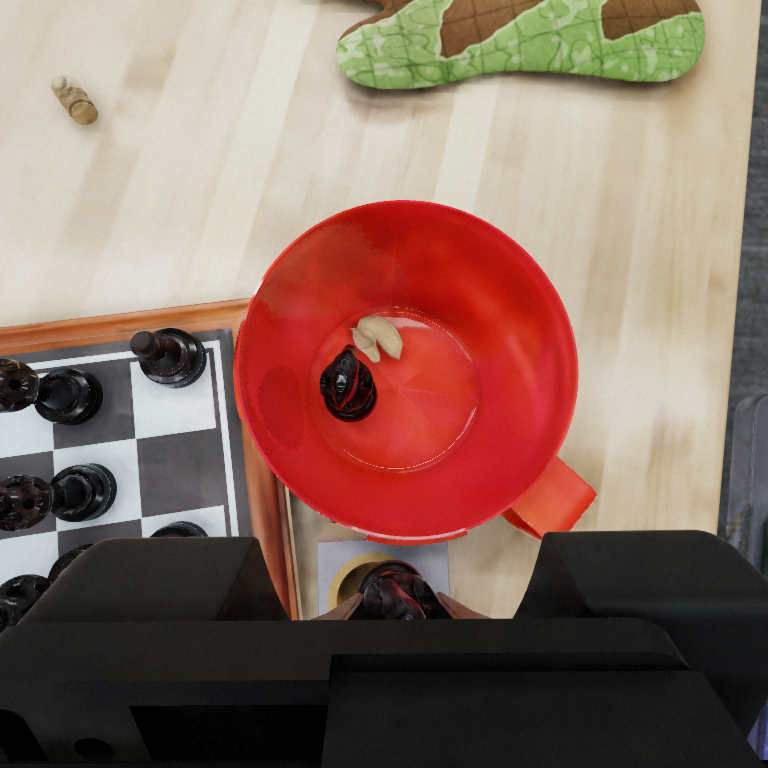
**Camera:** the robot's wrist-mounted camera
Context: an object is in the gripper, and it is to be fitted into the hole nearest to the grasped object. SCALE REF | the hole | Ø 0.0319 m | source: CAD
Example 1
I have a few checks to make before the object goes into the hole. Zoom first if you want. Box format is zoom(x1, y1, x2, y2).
zoom(250, 538, 480, 768)
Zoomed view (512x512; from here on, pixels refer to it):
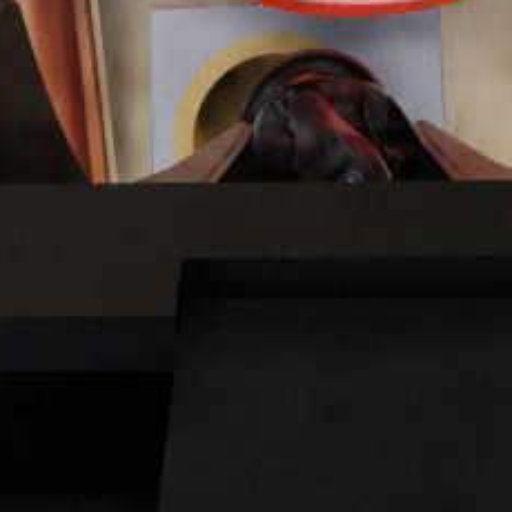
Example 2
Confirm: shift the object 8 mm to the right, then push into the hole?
Not yet. That move goes the wrong way. Tilt the object's back end 13° further from the camera, pivoting on its leading end. Move the object 8 mm to the left. Then push it straight in.
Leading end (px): (317, 135)
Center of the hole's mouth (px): (275, 139)
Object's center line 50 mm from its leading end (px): (331, 170)
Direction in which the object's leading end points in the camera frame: [-0.02, 0.37, 0.93]
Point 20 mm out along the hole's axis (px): (279, 179)
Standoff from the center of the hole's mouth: 4 mm
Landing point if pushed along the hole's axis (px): (315, 129)
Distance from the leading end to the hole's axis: 8 mm
